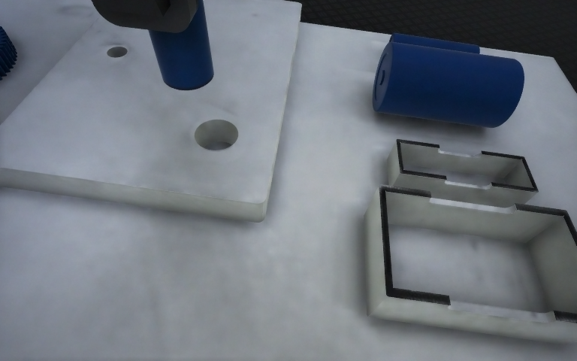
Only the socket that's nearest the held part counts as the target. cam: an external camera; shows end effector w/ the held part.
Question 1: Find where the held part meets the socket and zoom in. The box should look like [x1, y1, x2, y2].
[110, 20, 330, 240]
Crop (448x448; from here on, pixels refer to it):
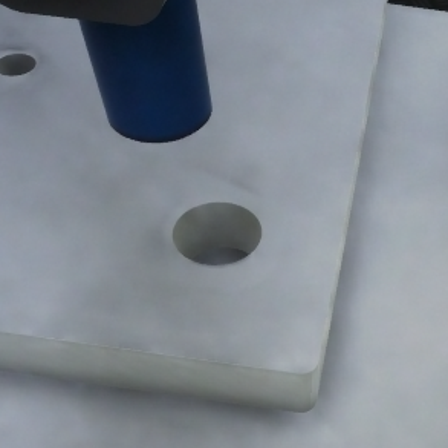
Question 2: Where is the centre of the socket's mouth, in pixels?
(217, 232)
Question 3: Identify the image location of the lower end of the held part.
(160, 112)
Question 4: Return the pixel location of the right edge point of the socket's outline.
(261, 227)
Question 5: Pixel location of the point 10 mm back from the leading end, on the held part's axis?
(147, 52)
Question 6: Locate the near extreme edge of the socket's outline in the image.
(222, 264)
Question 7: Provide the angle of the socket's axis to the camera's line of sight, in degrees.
45 deg
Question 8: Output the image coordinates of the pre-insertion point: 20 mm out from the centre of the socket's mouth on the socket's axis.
(207, 150)
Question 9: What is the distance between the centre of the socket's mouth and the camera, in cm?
14.0 cm
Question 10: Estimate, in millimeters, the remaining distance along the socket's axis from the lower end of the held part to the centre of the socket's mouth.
32.7 mm
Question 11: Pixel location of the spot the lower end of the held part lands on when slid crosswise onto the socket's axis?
(199, 86)
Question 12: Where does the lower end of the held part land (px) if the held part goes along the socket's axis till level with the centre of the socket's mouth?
(186, 258)
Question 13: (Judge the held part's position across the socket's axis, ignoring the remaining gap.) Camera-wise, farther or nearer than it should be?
Nearer
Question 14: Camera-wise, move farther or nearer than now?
Farther
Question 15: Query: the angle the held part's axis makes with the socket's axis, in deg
2 deg
